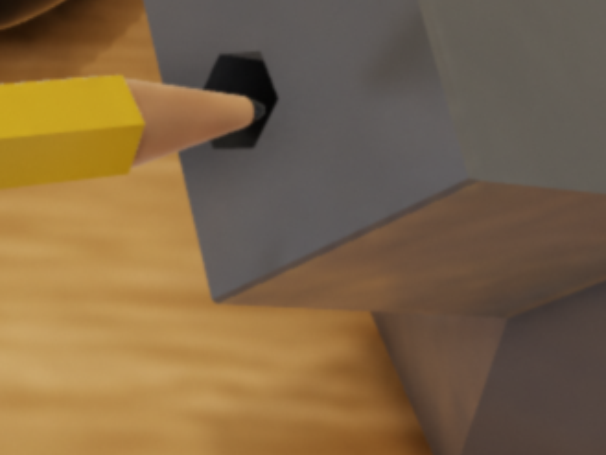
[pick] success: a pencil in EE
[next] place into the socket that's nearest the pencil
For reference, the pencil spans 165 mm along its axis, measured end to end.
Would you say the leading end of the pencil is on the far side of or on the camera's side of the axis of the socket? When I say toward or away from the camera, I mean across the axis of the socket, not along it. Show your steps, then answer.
Leading end at (262, 109), socket at (236, 100)
Gap along the axis ≈ 7.2 mm
Pushed straight in, it lands at (332, 118)
Its miss has a component of 97.5 px towards the camera
Scale that way ≈ 9.79 px/mm
Offset = 97.5 / 9.79 = 10.0 mm
Answer: Camera's side
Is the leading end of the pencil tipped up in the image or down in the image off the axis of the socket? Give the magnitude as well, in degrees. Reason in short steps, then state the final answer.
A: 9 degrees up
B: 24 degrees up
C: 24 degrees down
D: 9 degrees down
Leading end at (262, 109)
20 mm back along its center line: (41, 131)
If it were straight, that would be at (42, 82)
The difference has a component of 49.1 px down in the image
At about 15.25 px/mm, that's 49.1 / 15.25 = 3.2 mm
Its tail end leans asin(3.2 / 20) = 9° that way, so its leading end points up in the image
Answer: A
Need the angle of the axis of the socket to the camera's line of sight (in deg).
46
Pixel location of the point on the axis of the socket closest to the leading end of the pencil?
(167, 91)
